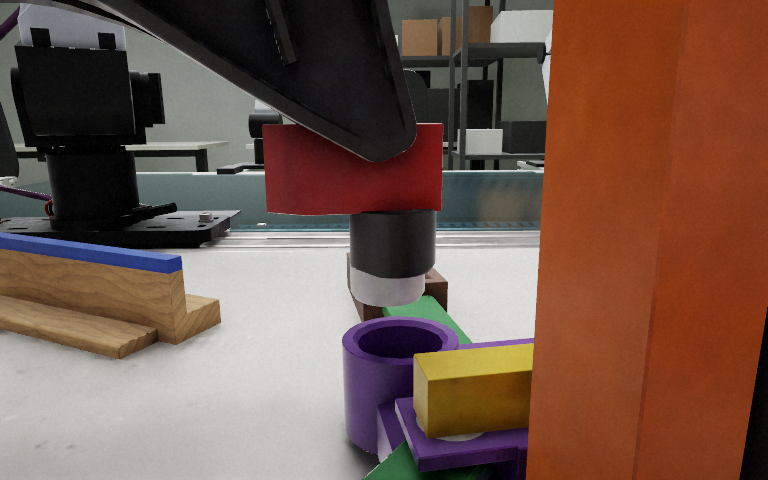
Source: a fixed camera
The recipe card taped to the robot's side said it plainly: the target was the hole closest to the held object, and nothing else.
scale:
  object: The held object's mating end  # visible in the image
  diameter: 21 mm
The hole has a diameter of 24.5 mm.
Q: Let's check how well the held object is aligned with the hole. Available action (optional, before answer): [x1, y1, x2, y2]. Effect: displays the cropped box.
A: [230, 90, 520, 380]
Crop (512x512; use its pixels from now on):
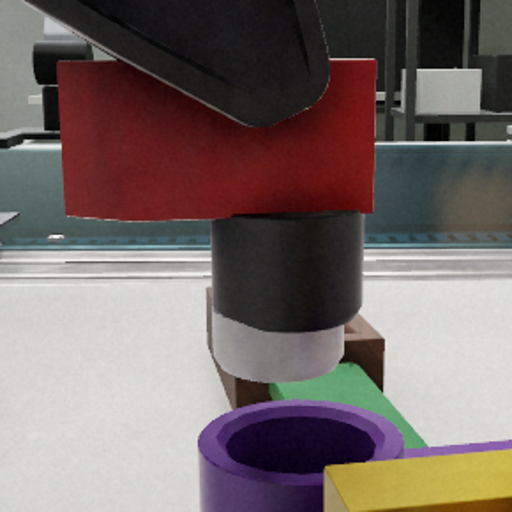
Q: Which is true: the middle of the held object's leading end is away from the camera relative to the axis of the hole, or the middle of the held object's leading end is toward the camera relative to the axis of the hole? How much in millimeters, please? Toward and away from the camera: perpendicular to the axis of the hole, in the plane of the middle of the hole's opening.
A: 0.5 mm toward
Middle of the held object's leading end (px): (278, 363)
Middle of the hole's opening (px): (300, 436)
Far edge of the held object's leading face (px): (278, 343)
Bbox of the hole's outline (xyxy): [220, 406, 380, 472]
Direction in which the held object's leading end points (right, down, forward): [0.01, 0.97, 0.23]
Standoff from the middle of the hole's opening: 13.0 mm
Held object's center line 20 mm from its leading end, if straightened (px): (277, 241)
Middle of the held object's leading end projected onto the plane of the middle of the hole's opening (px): (279, 438)
